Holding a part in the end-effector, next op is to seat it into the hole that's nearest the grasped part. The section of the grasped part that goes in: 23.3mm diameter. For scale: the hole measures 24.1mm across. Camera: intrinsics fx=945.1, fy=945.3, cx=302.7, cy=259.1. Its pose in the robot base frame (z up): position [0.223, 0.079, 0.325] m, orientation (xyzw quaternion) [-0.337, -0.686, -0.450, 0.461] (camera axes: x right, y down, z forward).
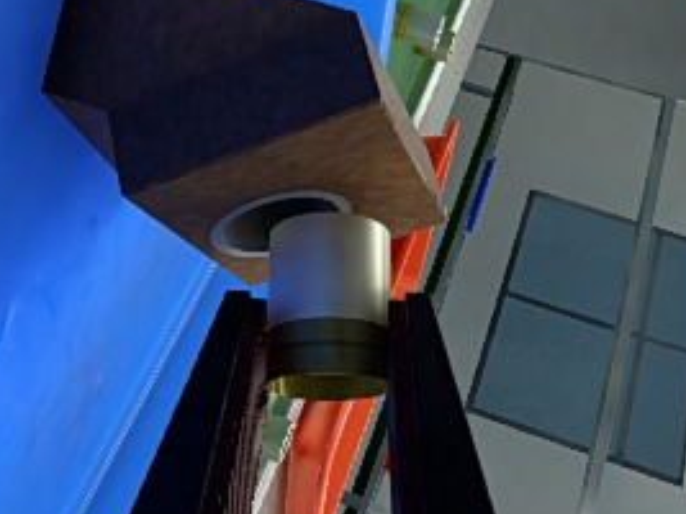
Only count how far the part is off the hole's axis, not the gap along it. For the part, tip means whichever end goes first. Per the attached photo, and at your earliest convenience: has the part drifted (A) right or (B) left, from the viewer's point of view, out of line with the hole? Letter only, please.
A
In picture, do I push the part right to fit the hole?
No
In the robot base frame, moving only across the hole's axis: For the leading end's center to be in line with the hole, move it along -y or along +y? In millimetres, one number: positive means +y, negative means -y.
5.4
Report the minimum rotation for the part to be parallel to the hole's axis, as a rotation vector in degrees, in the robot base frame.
[0, -13, -1]
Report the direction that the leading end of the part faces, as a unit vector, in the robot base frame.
[-0.94, -0.01, -0.34]
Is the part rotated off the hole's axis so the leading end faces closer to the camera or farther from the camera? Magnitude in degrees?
0°
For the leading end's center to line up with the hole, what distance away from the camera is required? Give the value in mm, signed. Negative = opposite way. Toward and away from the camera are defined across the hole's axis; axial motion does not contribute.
5.0
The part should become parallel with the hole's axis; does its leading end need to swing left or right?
left
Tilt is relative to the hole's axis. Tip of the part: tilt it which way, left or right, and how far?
13° to the left
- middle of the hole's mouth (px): [281, 226]
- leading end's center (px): [329, 235]
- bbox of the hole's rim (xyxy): [222, 197, 339, 252]
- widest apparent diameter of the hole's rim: 120 px
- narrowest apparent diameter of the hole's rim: 49 px
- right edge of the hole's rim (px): [339, 211]
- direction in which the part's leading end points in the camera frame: [0.01, -0.94, 0.35]
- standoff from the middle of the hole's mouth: 6.5 mm
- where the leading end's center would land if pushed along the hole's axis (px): [322, 205]
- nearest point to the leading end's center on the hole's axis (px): [288, 255]
